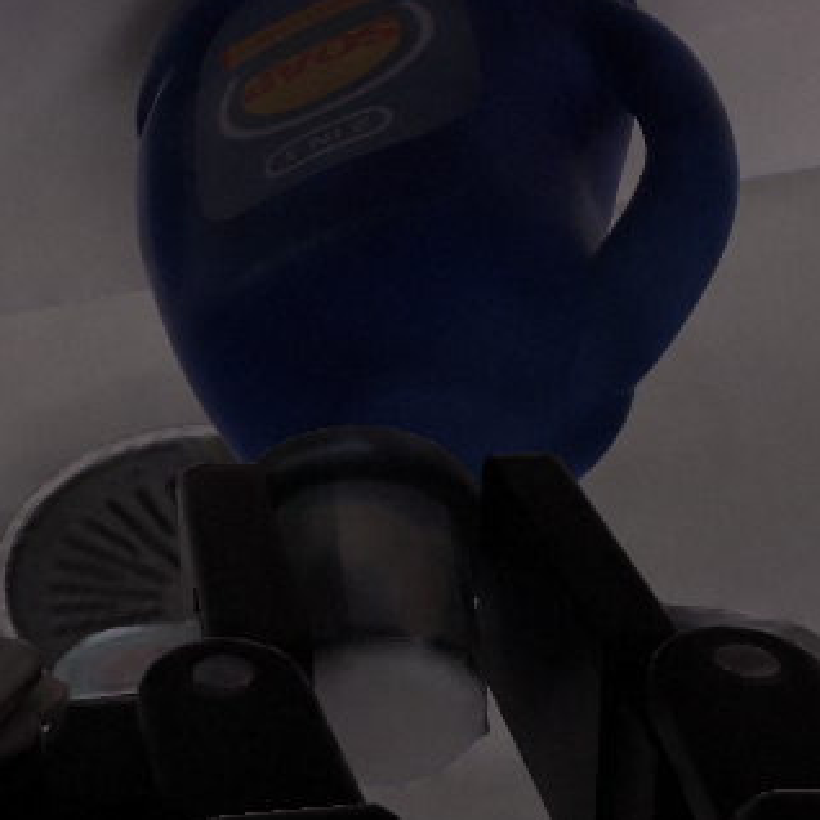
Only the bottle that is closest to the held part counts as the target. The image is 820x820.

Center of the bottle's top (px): [431, 463]
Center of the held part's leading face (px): [350, 527]
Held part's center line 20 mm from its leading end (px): [371, 682]
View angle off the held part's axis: 42.3 degrees
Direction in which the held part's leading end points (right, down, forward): [0.05, -0.55, 0.83]

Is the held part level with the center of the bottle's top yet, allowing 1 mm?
No
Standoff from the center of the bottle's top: 22.8 mm
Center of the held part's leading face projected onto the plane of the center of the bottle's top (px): [332, 377]

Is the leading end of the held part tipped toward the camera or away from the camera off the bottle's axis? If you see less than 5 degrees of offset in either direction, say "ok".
ok

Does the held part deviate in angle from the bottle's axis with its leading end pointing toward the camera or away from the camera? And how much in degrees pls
Away, 2.2 degrees

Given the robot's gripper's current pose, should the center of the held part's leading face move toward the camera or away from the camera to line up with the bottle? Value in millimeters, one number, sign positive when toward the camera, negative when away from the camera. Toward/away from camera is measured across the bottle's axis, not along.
-14.1

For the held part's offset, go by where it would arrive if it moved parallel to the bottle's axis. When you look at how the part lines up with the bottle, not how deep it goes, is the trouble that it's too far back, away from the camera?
No

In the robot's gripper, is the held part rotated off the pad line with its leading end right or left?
Right
